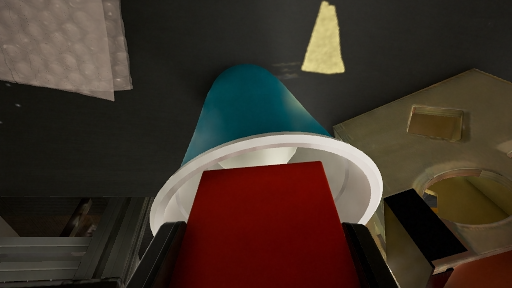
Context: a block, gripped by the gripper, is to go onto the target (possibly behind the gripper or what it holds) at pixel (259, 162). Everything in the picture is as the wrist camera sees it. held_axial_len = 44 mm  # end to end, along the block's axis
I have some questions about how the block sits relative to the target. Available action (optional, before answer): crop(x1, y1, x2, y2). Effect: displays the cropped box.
crop(130, 8, 410, 288)
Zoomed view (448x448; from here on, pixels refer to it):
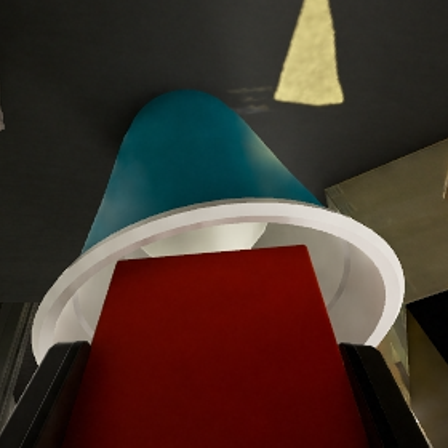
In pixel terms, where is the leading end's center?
(219,309)
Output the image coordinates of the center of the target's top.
(206,246)
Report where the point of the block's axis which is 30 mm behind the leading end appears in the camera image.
(220,435)
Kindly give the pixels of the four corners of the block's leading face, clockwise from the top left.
(115,258), (306,242), (300,350), (157,357)
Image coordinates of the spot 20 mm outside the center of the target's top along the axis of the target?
(215,289)
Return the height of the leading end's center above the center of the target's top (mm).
36.7 mm
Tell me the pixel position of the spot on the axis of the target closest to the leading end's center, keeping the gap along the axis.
(224,334)
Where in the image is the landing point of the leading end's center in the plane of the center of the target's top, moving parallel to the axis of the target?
(201,222)
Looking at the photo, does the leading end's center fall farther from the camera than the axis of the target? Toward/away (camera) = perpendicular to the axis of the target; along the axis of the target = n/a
no
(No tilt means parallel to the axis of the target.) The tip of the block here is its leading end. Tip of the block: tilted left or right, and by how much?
Right by 9°
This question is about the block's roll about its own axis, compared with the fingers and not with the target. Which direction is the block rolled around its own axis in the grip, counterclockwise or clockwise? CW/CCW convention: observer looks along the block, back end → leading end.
counterclockwise
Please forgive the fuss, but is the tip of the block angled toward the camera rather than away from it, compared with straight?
No
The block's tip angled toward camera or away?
away
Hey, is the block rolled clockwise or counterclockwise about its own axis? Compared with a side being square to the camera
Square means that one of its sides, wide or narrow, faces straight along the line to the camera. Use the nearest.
counterclockwise
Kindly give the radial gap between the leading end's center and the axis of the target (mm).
12.5 mm
